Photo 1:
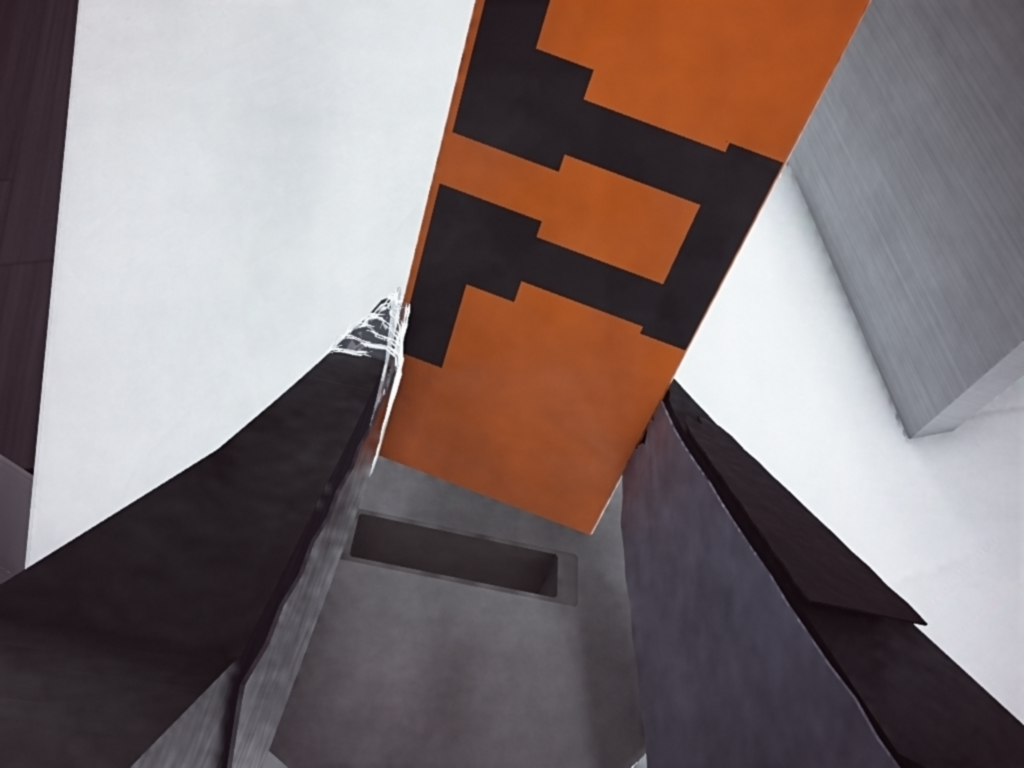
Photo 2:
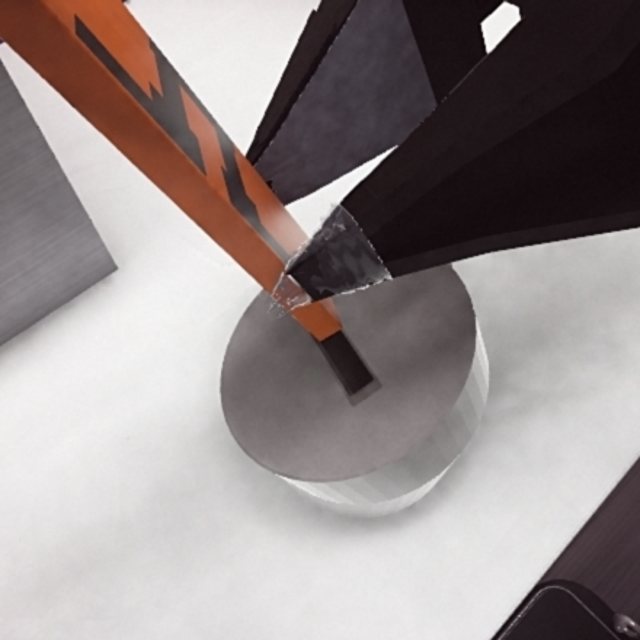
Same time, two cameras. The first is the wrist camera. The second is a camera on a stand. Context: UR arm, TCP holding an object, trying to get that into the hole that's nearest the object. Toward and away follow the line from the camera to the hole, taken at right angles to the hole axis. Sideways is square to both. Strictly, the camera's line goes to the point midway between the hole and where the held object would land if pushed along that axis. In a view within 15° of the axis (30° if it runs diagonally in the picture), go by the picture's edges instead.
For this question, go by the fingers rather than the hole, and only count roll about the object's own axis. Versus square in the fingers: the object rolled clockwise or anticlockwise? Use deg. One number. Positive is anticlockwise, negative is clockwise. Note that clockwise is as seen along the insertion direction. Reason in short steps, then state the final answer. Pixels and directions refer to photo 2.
Across its leading end, its midline runs from (303, 294) to (325, 280)
Square in the fingers, that would run from (304, 296) to (324, 278)
So it's rolled about 14° clockwise
So: -14
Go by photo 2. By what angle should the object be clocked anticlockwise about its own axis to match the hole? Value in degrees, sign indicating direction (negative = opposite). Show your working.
Across its leading end, its midline runs from (303, 294) to (325, 280)
Matched to the hole, that would run from (304, 296) to (324, 279)
So it's rolled about 11° clockwise
So: 11
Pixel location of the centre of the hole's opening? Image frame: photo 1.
(457, 555)
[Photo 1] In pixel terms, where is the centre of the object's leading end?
(484, 478)
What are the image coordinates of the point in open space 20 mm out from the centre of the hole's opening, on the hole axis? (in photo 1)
(485, 483)
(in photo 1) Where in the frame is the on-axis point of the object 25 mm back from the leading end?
(534, 344)
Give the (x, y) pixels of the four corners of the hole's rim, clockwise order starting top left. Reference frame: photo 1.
(359, 513), (557, 554), (557, 598), (348, 556)
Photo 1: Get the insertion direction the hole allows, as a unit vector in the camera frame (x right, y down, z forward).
[-0.26, 0.70, 0.67]
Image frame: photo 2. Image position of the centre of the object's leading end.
(314, 287)
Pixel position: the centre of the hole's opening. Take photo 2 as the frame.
(335, 348)
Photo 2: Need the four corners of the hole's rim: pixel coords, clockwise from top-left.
(301, 320), (323, 304), (374, 379), (349, 397)
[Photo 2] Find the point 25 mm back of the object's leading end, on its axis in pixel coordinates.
(258, 224)
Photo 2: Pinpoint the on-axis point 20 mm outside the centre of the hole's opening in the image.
(307, 312)
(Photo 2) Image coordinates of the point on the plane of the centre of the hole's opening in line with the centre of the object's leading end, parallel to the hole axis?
(352, 340)
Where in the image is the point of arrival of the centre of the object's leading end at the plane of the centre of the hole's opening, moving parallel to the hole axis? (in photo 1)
(445, 581)
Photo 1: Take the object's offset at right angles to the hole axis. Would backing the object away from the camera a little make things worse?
No
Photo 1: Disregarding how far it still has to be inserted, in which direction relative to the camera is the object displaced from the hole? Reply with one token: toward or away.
toward
